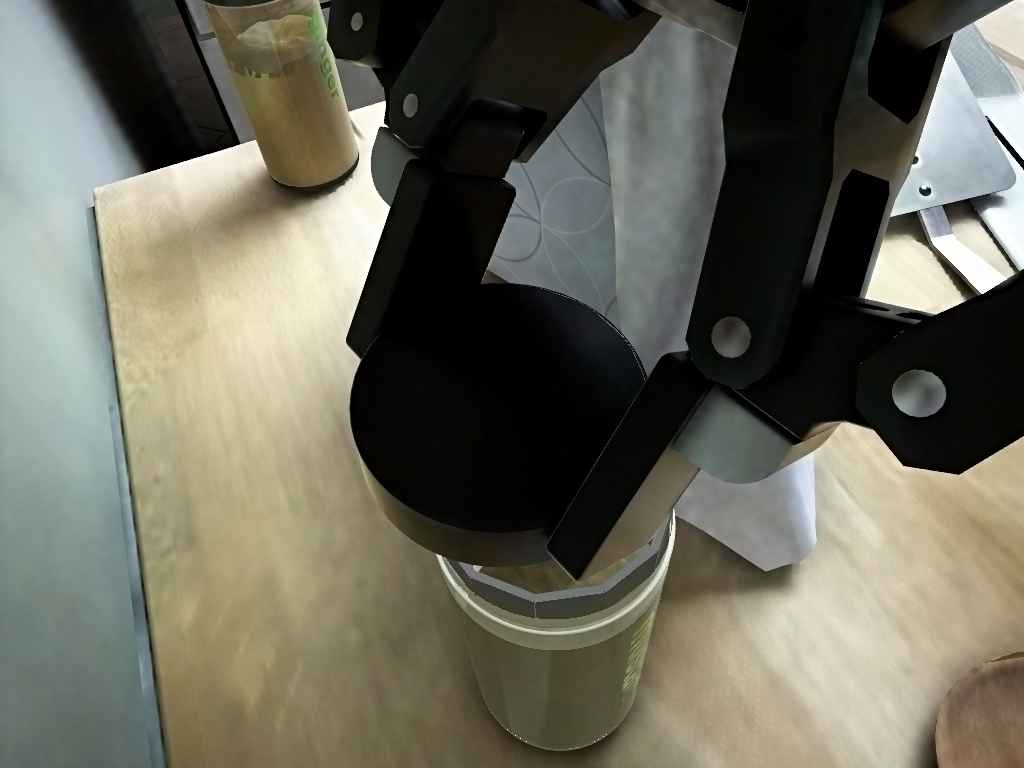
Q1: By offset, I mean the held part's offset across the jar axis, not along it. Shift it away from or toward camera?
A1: Toward
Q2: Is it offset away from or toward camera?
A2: Away
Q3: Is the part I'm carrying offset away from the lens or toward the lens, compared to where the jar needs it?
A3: It's offset away from the lens.
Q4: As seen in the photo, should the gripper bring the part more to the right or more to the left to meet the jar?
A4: It should bring it more to the right.
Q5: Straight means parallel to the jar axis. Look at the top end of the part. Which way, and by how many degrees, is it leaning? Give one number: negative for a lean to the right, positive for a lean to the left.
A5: -3°
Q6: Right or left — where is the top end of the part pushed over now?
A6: It is pushed over to the right.
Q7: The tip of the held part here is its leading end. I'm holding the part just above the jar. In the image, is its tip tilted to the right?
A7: No
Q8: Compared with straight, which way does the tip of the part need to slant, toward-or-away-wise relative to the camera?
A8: Toward the camera
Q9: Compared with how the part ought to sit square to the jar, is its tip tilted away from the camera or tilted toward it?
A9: Away from the camera
